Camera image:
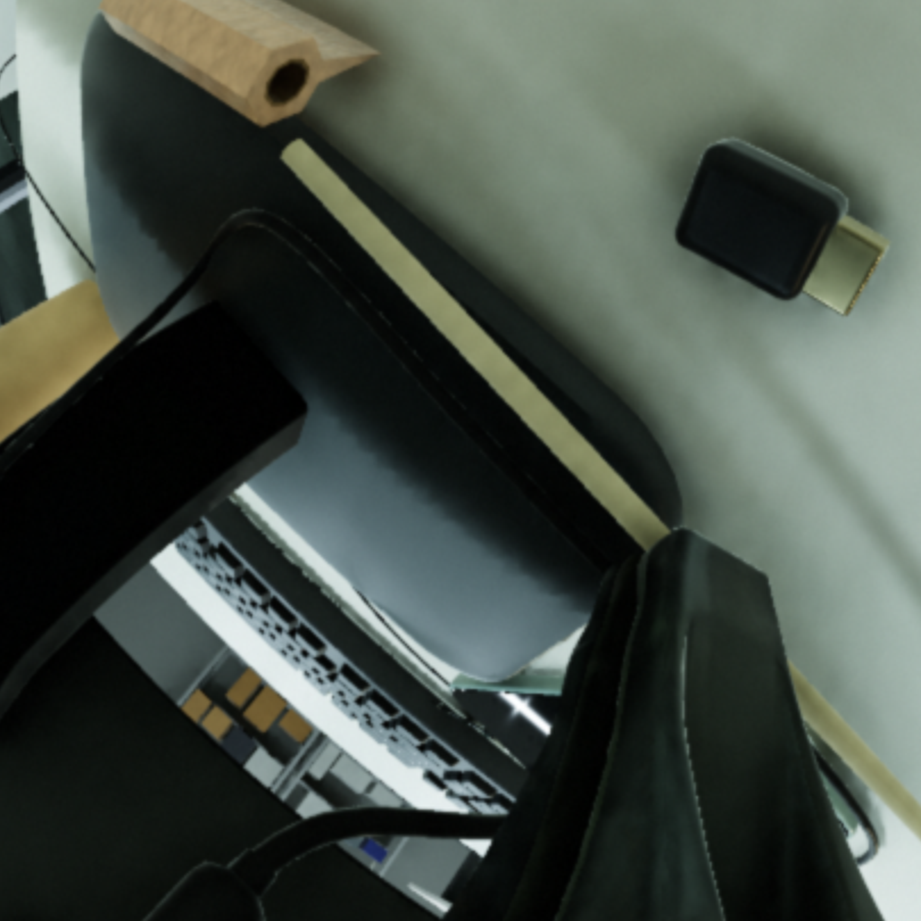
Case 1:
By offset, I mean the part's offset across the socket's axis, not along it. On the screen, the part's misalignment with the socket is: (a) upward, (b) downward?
(b) downward
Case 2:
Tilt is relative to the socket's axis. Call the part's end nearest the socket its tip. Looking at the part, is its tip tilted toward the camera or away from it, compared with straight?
toward
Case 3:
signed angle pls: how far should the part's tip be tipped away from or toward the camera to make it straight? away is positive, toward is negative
+10°
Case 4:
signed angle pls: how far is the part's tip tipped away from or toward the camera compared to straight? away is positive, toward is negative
-10°
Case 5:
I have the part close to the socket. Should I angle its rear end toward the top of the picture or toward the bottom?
Top
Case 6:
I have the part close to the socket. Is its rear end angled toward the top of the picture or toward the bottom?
Bottom
